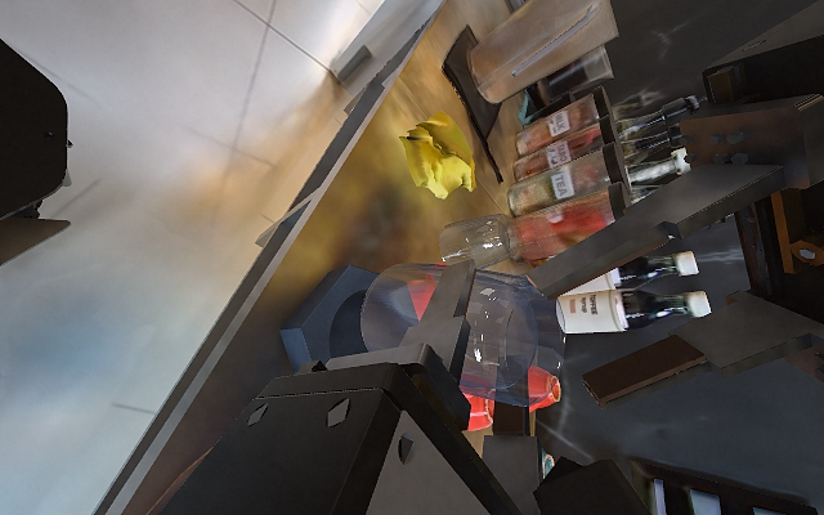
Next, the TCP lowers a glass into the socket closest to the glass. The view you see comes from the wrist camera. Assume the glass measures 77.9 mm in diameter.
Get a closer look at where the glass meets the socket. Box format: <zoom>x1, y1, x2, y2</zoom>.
<zoom>270, 140, 580, 450</zoom>
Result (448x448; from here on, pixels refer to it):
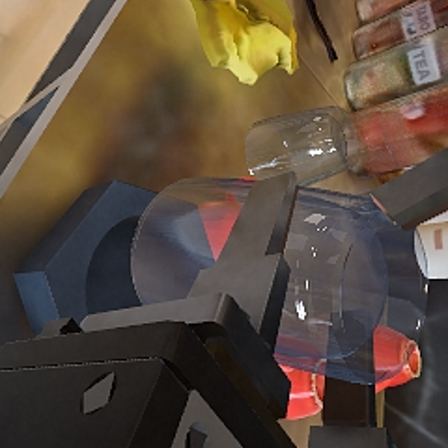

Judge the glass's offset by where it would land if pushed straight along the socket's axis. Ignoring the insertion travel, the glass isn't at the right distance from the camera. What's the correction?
Bring it closer to the camera.

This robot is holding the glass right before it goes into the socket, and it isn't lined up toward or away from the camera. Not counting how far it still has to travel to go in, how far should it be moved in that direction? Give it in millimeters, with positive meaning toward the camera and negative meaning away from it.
+4.0 mm

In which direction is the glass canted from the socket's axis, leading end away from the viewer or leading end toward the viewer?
away

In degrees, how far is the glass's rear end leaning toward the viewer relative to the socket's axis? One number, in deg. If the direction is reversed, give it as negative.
8

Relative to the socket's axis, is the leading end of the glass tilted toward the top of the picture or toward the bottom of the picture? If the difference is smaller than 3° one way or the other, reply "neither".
up

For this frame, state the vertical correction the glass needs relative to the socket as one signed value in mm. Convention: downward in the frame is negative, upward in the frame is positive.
-15.7 mm

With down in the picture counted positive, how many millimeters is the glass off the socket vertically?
-15.7 mm
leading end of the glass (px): (197, 251)
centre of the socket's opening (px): (150, 285)
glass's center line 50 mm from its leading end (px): (266, 266)
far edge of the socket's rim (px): (202, 280)
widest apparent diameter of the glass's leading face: 152 px
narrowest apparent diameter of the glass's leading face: 121 px
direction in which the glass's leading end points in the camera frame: [-0.60, 0.04, 0.80]
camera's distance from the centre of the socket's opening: 24.2 cm
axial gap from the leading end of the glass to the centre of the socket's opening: 35.5 mm
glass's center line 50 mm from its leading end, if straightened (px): (276, 243)
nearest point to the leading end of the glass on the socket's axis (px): (193, 283)
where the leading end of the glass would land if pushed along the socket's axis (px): (155, 256)
